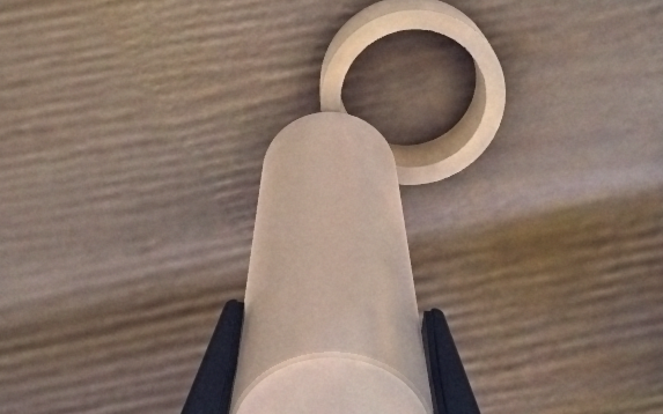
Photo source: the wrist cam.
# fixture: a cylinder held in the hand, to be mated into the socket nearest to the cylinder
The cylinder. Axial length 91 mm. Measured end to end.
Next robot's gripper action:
Tilt the cylinder's back end 3.3° toward the camera, pivoting on its leading end. Move the cylinder 21.2 mm right and 13.4 mm toward the camera. Then push it straight in.
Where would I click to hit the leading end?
(329, 173)
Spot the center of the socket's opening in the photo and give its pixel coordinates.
(413, 100)
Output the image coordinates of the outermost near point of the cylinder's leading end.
(318, 112)
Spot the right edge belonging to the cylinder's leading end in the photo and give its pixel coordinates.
(395, 164)
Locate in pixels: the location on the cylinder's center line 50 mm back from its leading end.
(330, 289)
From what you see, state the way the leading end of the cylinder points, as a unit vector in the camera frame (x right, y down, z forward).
[0.00, -0.39, 0.92]
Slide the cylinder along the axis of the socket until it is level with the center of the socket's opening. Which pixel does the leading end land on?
(329, 168)
